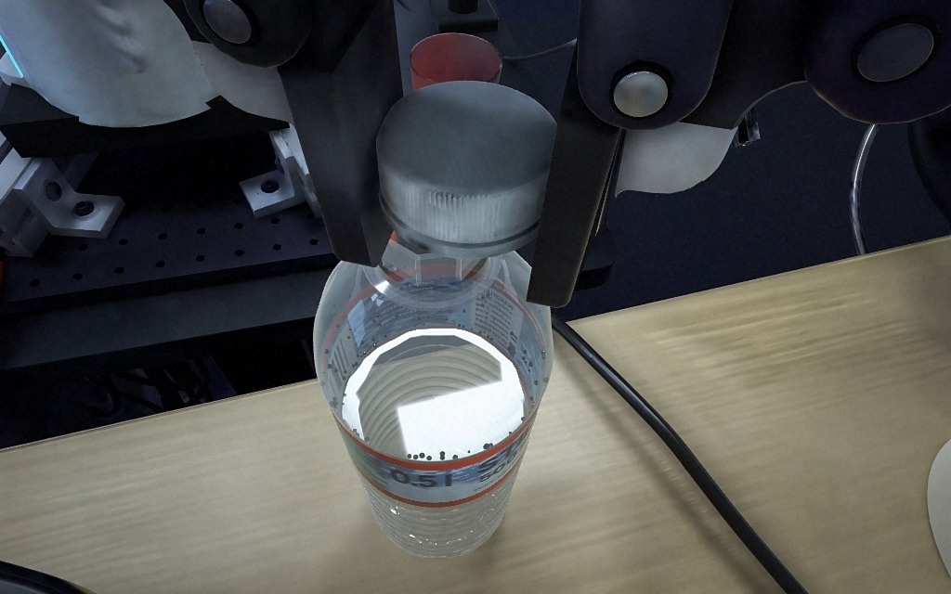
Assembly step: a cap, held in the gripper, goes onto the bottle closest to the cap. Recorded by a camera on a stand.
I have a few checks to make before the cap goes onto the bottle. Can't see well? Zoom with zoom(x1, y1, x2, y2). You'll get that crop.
zoom(210, 60, 620, 470)
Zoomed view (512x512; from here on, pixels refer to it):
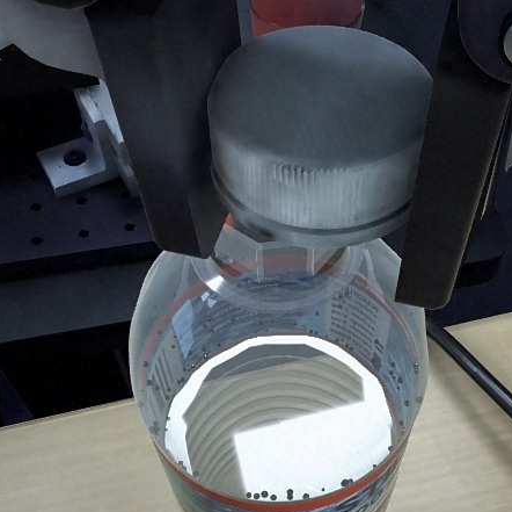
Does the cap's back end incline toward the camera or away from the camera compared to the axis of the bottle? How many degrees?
away, 1 degree
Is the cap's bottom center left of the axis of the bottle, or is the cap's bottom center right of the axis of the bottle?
right
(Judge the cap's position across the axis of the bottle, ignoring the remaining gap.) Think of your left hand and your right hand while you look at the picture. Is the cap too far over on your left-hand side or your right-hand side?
It's too far over on the right-hand side.
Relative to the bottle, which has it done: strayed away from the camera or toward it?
toward
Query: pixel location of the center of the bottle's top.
[276, 195]
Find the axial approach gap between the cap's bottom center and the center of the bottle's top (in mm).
18.7 mm
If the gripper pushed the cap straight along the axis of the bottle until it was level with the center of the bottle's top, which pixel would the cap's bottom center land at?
[317, 255]
